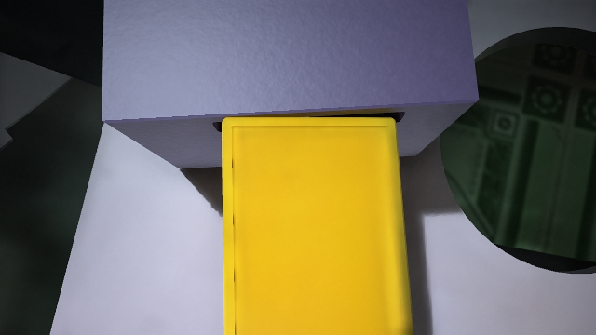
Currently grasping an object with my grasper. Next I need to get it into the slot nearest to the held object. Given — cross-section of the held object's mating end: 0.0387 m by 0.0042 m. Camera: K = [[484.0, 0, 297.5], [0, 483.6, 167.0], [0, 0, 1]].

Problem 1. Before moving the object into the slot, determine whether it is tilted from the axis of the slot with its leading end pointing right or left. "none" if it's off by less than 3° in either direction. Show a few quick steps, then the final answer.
Leading end at [308, 117]
30 mm back along its center line: [315, 254]
If it were straight, that would be at [316, 254]
The difference has a component of 1.5 px left
At about 4.73 px/mm, that's 1.5 / 4.73 = 0.3 mm
Its rear end leans asin(0.3 / 30) = 1° that way, so its leading end points right
=> none
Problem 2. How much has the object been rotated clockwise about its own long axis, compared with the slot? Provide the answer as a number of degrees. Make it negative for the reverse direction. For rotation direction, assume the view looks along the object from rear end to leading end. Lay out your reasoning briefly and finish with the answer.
Across its leading end, its midline runs from [221, 118] to [393, 116]
Matched to the slot, that would run from [222, 121] to [395, 113]
So it's rolled about 6° clockwise
=> 6
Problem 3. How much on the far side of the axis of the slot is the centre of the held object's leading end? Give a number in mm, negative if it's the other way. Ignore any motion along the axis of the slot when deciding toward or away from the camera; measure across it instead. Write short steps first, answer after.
Leading end at [308, 117], slot at [308, 122]
Gap along the axis ≈ 0.3 mm
Pushed straight in, it lands at [308, 116]
Its miss has a component of 6.0 px towards the camera
Scale that way ≈ 1.17 px/mm
Offset = 6.0 / 1.17 = 5.1 mm
=> -5.1
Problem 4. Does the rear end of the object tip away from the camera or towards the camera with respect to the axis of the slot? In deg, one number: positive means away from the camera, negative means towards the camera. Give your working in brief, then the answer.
If it were straight, the object would be seen about 74° from end-on
It's seen about 74° from end-on
Its rear end leans 74 - 74 = 0°
=> 0
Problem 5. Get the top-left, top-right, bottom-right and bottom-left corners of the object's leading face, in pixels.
[220, 116], [396, 113], [390, 118], [222, 121]
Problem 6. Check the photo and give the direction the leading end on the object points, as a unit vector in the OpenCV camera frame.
[-0.04, -0.98, 0.18]
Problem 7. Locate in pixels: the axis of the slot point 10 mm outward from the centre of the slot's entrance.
[310, 164]
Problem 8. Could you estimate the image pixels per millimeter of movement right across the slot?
4.3
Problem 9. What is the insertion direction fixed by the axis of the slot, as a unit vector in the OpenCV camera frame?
[-0.05, -0.98, 0.17]
